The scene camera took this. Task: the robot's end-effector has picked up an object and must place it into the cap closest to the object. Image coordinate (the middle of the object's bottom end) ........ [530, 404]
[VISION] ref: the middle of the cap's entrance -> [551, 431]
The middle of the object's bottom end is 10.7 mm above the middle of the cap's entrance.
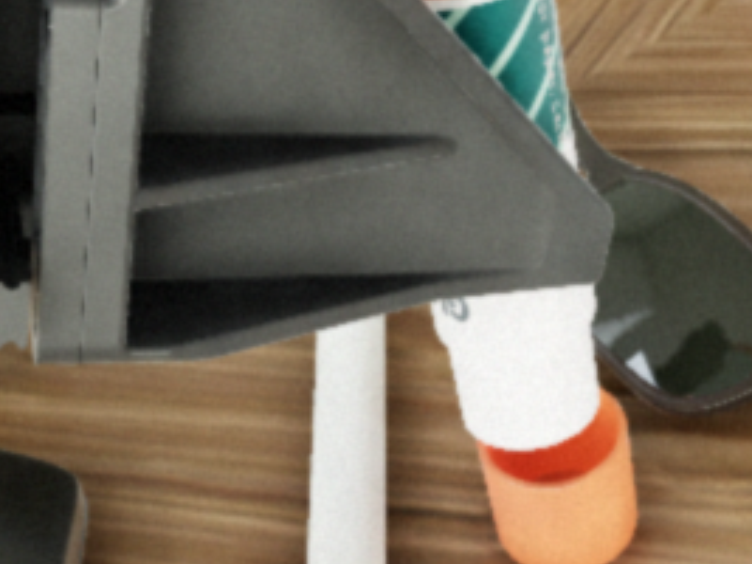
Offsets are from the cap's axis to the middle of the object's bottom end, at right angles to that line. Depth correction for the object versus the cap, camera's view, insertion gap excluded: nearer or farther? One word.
farther

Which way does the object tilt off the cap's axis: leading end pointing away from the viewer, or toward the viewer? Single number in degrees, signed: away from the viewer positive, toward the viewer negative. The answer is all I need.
-7

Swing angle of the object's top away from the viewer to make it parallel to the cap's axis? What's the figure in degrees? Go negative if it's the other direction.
-7
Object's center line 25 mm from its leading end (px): [510, 284]
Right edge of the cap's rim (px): [619, 418]
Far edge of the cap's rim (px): [542, 383]
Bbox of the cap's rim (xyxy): [484, 382, 619, 483]
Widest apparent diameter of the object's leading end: 138 px
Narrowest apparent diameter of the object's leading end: 85 px
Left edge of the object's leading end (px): [462, 416]
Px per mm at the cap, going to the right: 5.7
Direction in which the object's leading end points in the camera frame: [0.15, 0.83, 0.54]
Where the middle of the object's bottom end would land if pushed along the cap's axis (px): [538, 446]
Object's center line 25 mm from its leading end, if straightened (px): [510, 296]
